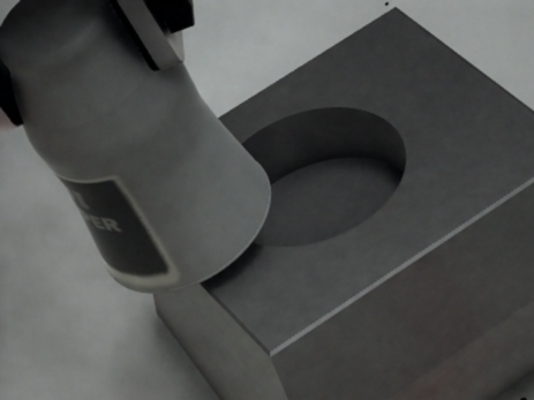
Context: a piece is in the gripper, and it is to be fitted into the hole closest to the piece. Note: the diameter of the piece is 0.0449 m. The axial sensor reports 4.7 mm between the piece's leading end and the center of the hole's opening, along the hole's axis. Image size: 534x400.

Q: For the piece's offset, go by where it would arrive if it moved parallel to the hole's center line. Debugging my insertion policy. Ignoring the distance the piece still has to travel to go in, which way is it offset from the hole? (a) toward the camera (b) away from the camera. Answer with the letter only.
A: a
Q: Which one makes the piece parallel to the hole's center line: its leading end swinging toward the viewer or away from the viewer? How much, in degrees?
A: Toward, 1 degree
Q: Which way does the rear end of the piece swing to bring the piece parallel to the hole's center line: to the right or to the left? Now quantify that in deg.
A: Right, 8 degrees
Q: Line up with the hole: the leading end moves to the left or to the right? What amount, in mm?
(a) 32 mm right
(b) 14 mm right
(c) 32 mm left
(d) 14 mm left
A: a
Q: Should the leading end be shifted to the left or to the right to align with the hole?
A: Right
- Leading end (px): (185, 220)
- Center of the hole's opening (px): (309, 174)
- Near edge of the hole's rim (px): (336, 235)
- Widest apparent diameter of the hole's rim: 200 px
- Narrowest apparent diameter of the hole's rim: 128 px
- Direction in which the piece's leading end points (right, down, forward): [0.37, 0.62, 0.69]
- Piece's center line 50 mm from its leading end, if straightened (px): (117, 64)
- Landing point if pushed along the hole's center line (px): (191, 233)
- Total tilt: 8 degrees
